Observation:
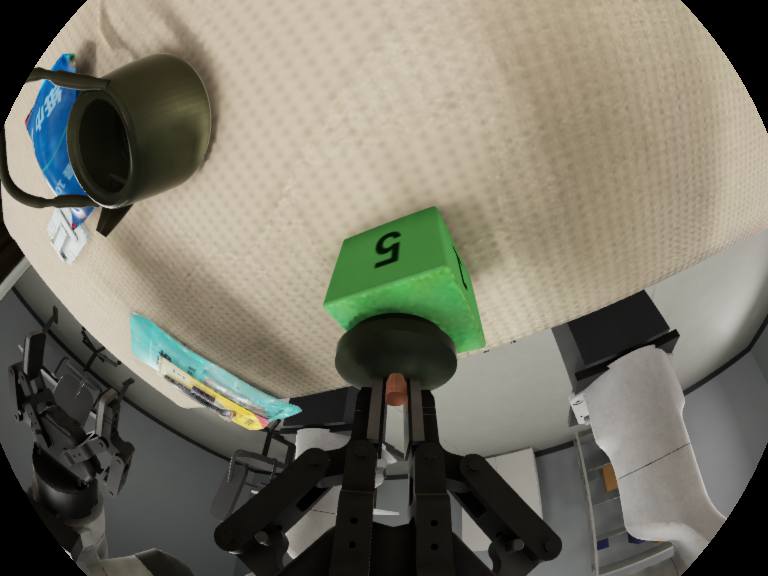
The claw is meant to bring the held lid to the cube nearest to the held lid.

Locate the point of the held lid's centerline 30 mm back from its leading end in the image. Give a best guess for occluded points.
[395, 394]
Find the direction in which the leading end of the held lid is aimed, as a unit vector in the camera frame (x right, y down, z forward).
[0.05, -0.66, 0.75]
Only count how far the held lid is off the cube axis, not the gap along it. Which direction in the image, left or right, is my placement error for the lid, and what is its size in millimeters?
Left, 7 mm
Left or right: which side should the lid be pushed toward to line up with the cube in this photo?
right
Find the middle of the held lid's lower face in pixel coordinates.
[396, 346]
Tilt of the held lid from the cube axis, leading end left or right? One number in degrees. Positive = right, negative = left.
-0.9
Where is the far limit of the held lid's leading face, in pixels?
[396, 372]
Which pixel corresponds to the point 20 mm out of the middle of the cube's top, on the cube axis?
[409, 360]
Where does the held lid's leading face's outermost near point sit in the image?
[396, 312]
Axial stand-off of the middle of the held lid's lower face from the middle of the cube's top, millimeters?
2 mm
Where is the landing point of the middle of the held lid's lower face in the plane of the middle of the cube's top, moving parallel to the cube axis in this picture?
[396, 344]
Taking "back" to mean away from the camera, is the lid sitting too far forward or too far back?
too far back
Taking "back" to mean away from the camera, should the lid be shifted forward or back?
forward
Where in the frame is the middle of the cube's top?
[410, 330]
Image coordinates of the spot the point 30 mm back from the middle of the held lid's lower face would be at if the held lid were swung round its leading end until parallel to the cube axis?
[394, 394]
